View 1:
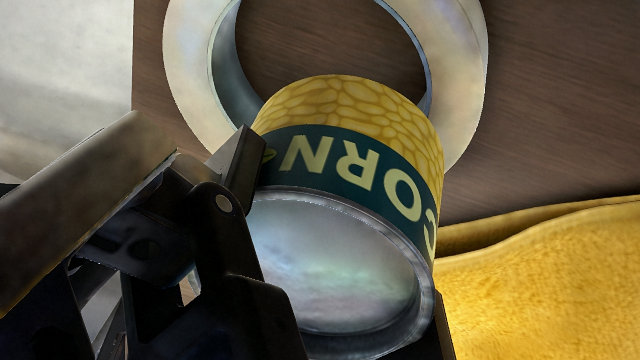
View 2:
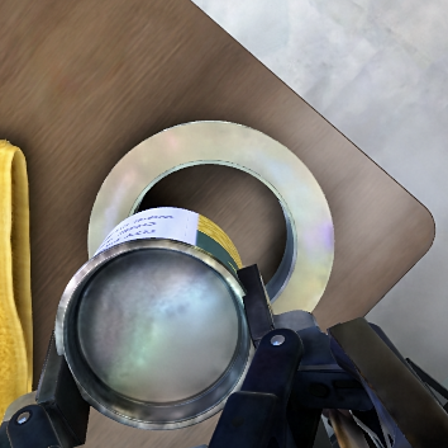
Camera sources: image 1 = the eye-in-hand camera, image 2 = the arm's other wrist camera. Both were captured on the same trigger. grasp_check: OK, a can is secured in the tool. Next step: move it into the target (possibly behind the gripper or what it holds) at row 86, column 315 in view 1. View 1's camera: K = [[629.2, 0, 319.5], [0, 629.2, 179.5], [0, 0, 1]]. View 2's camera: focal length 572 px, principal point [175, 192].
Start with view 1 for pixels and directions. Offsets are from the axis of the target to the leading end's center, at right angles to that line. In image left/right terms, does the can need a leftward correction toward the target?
Yes
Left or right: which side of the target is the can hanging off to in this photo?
right
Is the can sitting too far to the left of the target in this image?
No
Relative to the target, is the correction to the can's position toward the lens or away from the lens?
Toward the lens
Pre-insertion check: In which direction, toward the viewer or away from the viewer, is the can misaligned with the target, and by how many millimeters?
Away from the viewer, 6.2 mm
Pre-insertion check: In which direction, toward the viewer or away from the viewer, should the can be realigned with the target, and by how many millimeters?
Toward the viewer, 6.2 mm
